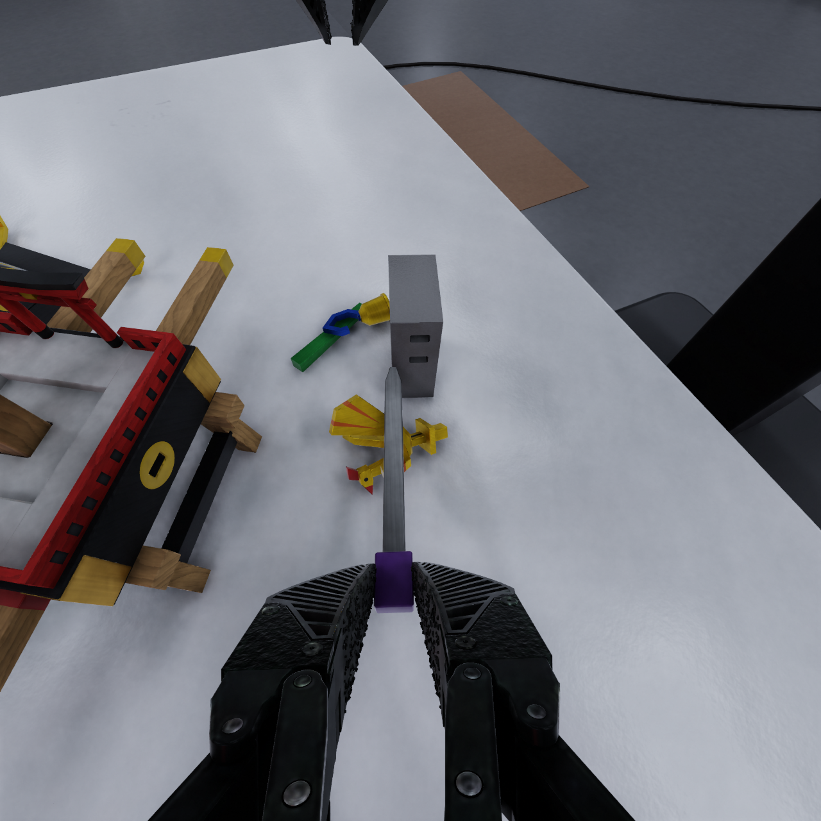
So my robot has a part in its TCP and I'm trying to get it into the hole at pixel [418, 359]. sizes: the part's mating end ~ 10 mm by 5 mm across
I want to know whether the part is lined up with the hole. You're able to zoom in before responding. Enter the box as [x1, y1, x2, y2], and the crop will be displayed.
[330, 330, 440, 440]
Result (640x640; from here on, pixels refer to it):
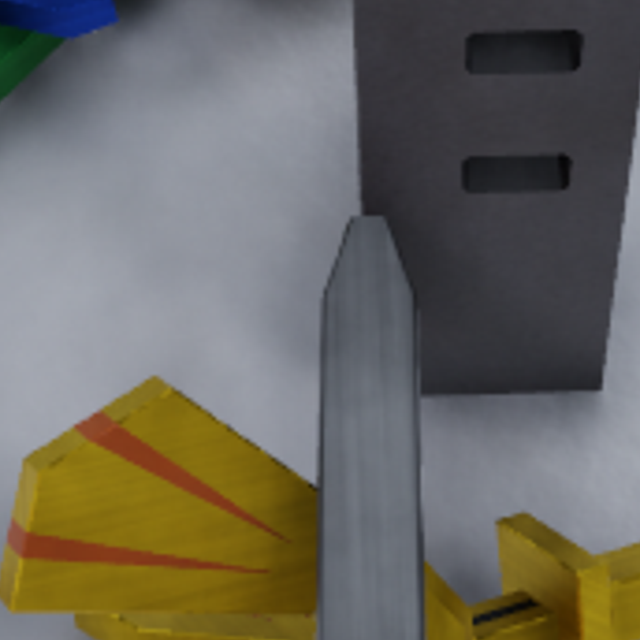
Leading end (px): (369, 228)
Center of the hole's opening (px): (516, 174)
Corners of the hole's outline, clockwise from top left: (462, 156), (572, 154), (568, 190), (461, 193)
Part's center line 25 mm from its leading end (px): (370, 407)
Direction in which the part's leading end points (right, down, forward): [-0.03, -0.78, 0.63]
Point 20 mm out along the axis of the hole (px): (528, 335)
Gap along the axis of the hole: 1 mm
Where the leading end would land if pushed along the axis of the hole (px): (369, 218)
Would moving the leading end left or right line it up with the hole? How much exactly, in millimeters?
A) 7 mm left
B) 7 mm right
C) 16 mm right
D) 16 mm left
C
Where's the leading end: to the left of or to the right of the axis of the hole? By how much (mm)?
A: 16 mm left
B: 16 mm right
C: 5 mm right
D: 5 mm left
A
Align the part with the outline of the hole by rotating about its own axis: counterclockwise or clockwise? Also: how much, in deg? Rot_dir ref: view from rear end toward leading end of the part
2° clockwise
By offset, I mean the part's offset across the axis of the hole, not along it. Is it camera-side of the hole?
No.
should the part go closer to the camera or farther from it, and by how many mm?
closer to the camera, 7 mm
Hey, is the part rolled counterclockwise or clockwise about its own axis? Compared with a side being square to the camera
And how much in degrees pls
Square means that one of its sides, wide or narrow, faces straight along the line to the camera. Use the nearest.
3° counterclockwise
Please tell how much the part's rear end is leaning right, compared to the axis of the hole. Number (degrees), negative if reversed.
-1
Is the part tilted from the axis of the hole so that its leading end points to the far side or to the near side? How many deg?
9° to the far side
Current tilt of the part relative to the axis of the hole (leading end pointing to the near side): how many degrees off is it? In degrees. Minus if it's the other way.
-9
